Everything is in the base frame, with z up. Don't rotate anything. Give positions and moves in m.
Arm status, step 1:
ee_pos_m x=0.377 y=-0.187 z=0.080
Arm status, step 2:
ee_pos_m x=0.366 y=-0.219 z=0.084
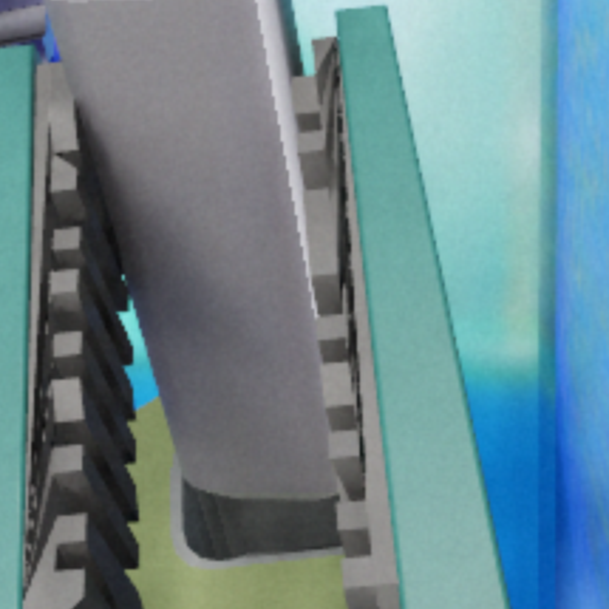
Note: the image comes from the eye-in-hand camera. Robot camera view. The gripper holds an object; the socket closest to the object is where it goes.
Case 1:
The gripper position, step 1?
x=0.377 y=-0.187 z=0.080

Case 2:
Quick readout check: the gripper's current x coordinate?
0.366

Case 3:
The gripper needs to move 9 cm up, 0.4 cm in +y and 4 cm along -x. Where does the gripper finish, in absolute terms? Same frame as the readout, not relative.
x=0.326 y=-0.215 z=0.174
